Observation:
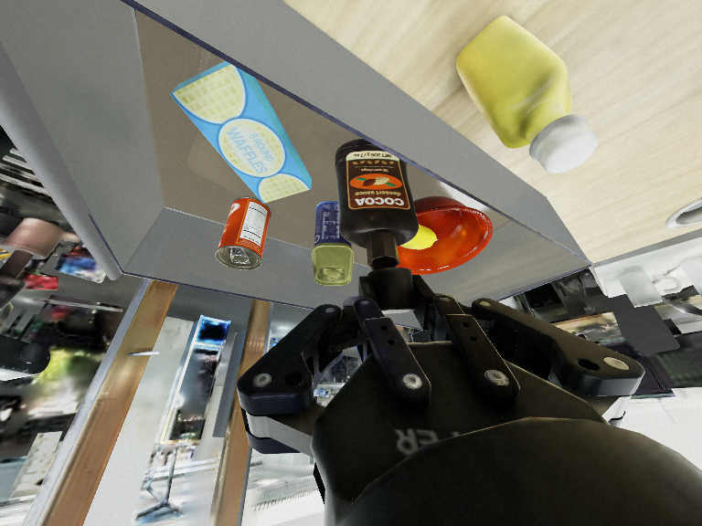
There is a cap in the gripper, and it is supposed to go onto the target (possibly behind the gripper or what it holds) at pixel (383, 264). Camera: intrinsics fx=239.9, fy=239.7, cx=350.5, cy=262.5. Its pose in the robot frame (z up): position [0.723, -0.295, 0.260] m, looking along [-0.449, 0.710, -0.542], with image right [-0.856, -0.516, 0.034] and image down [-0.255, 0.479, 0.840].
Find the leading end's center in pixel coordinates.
(389, 273)

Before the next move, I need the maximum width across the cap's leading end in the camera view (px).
44

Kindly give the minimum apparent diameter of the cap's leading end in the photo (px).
11

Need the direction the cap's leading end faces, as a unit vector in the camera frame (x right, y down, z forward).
[-0.04, -0.96, 0.29]

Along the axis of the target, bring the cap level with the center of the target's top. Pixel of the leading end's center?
(386, 252)

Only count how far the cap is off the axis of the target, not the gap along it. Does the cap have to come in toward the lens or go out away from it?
out

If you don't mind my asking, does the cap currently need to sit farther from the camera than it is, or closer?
farther

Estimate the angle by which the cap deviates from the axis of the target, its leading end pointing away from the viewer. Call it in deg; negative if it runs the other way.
-16

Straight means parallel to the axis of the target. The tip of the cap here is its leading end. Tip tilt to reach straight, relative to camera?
16° away from the camera.

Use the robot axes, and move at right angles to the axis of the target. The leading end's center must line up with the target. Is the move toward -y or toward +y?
+y

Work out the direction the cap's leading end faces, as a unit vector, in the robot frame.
[0.15, -0.23, -0.96]

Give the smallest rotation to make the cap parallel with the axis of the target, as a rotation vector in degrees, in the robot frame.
[14, 8, 0]

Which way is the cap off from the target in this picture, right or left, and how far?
Right, 3.0 mm

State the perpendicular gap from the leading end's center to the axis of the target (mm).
16.7
